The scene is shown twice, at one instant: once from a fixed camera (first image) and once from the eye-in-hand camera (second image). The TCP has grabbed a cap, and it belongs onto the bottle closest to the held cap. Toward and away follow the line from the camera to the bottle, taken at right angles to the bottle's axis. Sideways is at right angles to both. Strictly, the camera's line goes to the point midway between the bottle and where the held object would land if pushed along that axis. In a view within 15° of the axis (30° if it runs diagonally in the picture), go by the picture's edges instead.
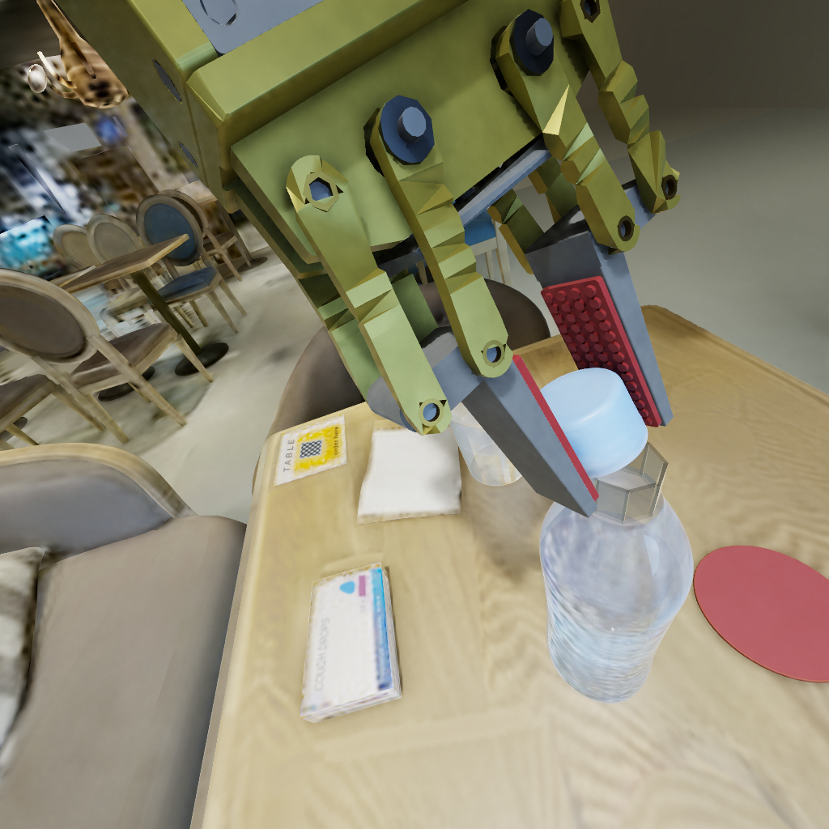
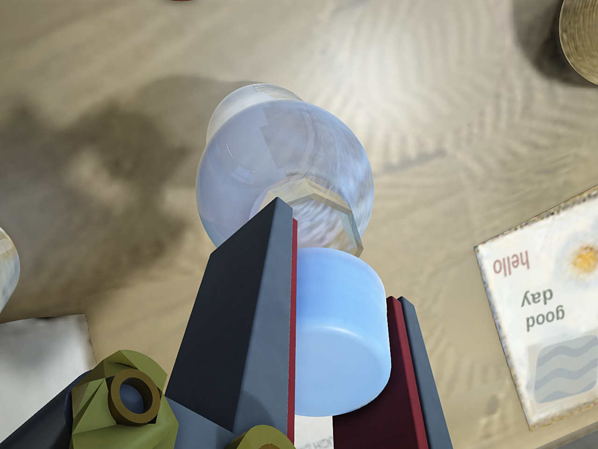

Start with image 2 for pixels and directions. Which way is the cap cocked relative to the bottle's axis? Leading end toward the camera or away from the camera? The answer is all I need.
toward
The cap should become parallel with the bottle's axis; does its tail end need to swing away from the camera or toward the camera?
toward
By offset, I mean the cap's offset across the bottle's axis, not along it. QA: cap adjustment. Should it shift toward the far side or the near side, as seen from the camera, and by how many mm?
Near side, 8.5 mm
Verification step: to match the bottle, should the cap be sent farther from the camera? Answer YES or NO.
NO
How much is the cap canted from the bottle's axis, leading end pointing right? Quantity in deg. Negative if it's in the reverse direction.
16
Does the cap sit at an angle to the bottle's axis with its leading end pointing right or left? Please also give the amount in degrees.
right, 16°
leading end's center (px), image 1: [595, 445]
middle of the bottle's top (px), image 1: [623, 461]
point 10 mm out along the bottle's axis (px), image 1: [626, 442]
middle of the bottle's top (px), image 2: [309, 246]
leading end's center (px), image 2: [315, 296]
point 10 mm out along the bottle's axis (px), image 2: [316, 260]
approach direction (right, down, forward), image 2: [-0.12, -0.27, 0.95]
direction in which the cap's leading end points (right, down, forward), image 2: [0.04, -0.62, 0.78]
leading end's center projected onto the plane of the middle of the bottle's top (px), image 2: [310, 281]
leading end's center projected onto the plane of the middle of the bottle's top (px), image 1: [594, 462]
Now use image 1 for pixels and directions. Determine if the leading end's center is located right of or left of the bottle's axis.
left
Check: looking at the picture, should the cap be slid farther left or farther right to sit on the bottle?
Farther right
